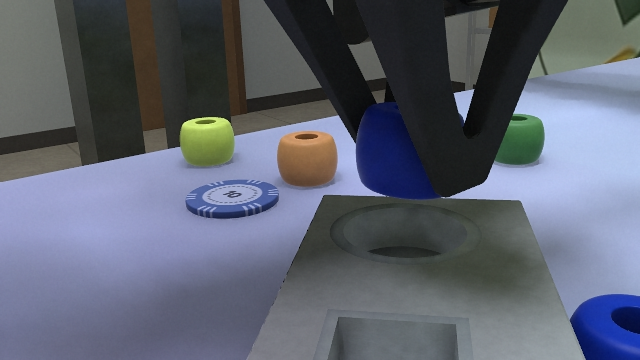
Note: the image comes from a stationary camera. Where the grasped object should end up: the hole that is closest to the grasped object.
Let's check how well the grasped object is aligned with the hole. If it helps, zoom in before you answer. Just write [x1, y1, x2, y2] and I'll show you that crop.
[280, 50, 530, 300]
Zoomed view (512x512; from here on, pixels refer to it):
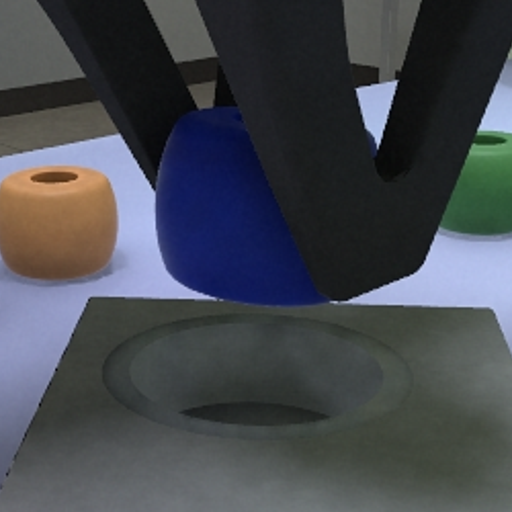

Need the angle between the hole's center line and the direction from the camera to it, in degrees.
66

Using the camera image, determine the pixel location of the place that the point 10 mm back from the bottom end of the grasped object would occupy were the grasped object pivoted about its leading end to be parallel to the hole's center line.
[259, 207]

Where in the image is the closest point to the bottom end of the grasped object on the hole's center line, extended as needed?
[256, 281]

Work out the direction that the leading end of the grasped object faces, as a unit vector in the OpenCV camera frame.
[-0.06, 0.96, 0.28]

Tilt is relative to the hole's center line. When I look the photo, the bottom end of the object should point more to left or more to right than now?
right

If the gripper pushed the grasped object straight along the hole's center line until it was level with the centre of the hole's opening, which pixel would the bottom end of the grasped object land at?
[257, 369]

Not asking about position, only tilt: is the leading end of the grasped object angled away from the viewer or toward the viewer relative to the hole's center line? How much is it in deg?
3° toward

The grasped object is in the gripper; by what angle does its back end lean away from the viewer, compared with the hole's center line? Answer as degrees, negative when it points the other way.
3

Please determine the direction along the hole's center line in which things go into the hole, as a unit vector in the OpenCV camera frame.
[0.03, 0.95, 0.33]

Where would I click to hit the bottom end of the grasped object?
[258, 282]

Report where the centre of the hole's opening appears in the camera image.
[254, 369]

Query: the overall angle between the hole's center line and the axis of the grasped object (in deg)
6
